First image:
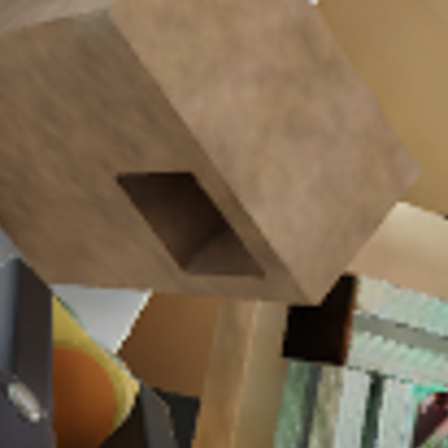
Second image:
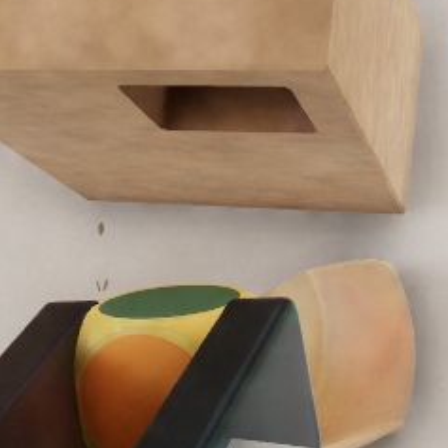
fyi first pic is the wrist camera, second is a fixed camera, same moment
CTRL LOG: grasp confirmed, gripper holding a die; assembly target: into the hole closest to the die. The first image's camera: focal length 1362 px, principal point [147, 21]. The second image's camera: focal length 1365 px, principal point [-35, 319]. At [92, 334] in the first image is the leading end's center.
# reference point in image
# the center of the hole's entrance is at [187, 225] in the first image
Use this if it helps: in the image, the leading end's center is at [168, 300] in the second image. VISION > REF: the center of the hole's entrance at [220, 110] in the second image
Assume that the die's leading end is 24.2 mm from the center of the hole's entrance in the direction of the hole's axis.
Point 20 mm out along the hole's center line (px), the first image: [101, 321]
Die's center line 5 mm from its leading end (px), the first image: [64, 360]
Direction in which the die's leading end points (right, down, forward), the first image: [0.72, -0.68, 0.14]
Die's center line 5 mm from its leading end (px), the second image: [172, 342]
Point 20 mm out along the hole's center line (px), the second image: [201, 273]
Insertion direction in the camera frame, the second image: [0.13, -0.99, 0.09]
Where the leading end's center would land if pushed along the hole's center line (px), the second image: [191, 98]
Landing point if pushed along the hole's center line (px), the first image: [199, 213]
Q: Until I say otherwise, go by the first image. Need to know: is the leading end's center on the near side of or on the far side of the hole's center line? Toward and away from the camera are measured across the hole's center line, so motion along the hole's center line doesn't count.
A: Near side
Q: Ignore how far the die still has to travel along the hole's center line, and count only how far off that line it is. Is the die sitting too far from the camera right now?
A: No
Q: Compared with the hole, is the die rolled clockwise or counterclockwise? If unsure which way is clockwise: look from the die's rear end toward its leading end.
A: Counterclockwise
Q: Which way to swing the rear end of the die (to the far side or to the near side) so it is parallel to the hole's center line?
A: Near side
